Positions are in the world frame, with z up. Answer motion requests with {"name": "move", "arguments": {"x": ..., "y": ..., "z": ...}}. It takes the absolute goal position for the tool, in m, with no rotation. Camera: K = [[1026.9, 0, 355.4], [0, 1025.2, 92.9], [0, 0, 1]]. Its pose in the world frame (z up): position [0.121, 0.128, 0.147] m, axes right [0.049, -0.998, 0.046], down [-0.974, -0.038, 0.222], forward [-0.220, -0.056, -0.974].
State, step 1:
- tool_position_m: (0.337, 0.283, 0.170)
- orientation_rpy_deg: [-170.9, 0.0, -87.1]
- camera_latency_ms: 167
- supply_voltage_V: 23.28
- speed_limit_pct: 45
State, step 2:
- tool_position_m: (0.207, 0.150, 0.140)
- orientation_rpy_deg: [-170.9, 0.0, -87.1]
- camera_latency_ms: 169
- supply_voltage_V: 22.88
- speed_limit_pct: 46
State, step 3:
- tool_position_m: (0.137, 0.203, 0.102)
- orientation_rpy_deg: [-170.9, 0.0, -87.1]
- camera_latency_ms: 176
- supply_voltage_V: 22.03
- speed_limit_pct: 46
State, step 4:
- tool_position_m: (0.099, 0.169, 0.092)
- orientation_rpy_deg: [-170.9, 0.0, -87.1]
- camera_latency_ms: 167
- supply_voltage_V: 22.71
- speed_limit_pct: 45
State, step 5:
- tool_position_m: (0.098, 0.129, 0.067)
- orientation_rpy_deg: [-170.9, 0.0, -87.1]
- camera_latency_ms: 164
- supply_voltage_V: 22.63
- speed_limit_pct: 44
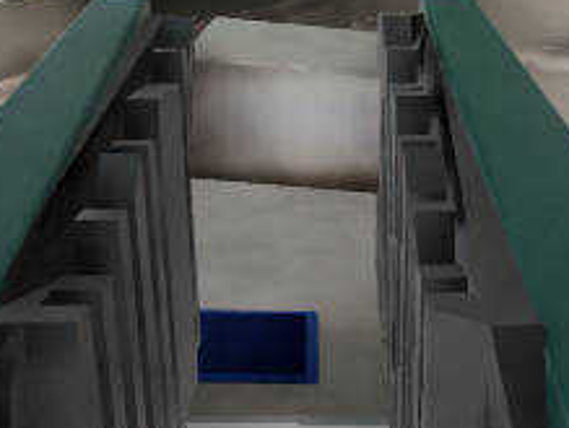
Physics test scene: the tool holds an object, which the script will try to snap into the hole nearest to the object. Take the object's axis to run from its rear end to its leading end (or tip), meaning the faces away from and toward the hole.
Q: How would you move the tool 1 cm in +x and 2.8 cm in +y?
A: {"name": "move", "arguments": {"x": 0.108, "y": 0.157, "z": 0.067}}
